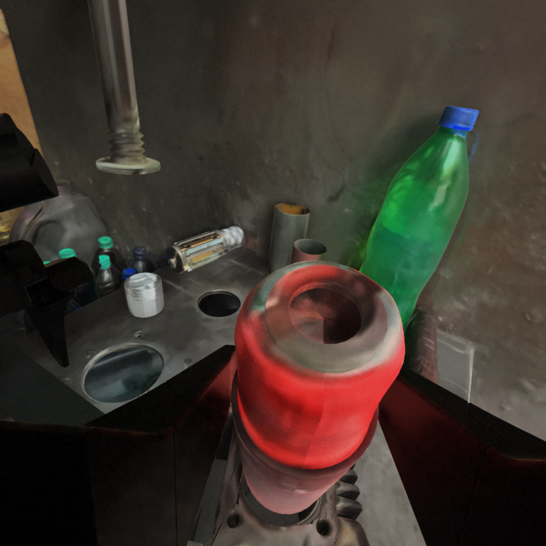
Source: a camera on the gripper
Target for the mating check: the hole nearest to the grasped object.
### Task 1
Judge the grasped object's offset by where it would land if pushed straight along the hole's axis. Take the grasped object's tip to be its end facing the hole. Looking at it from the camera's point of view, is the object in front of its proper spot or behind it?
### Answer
front
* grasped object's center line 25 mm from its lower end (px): (288, 448)
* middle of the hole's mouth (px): (280, 477)
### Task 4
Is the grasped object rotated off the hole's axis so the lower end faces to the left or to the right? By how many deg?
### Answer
0°
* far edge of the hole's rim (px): (291, 441)
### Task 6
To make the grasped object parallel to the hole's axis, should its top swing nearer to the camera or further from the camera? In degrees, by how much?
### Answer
further, 14°
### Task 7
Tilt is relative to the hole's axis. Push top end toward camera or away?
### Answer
away
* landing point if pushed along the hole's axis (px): (278, 486)
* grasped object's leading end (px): (285, 460)
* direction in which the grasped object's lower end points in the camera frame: [-0.03, 0.69, 0.72]
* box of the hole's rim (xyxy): [242, 438, 318, 525]
